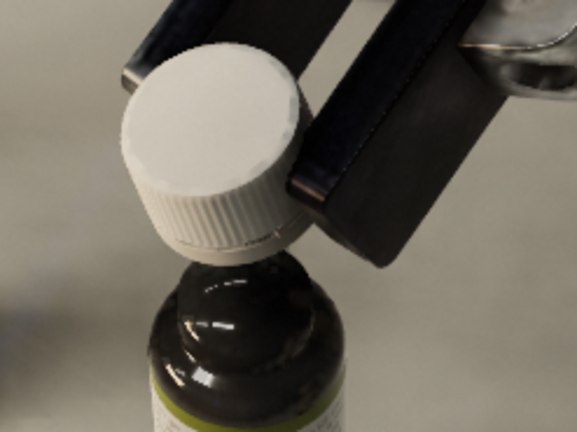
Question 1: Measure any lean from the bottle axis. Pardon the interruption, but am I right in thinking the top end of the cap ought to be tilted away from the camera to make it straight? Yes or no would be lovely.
Yes

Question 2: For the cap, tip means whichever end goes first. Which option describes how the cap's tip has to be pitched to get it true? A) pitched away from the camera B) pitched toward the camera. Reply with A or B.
B

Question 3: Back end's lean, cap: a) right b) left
b

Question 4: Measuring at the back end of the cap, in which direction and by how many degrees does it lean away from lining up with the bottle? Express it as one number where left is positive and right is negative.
+13°

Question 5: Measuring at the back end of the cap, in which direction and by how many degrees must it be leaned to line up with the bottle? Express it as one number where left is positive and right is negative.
-13°
